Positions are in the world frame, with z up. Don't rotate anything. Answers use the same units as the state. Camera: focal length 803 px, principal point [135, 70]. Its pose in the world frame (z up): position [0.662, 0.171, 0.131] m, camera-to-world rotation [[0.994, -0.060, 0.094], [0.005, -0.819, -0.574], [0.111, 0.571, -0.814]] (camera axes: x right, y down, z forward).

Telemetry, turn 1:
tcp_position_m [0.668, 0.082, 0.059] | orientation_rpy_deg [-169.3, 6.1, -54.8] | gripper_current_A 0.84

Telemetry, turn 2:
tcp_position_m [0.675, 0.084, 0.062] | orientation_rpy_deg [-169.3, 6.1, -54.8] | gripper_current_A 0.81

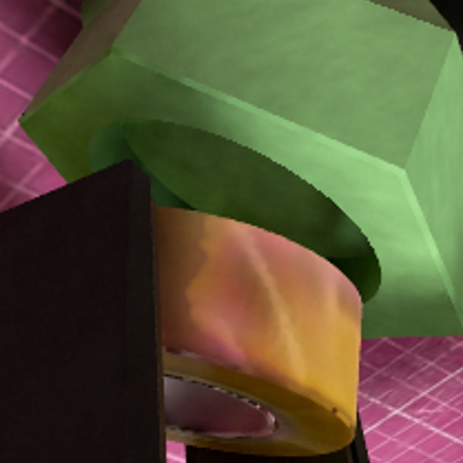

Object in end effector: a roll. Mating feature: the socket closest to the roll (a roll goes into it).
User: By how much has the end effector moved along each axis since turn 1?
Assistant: [0.007, 0.002, 0.003]
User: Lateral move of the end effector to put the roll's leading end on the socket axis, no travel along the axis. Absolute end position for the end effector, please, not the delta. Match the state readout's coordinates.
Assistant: [0.675, 0.080, 0.061]
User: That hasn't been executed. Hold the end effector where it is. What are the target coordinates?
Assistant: [0.675, 0.084, 0.062]
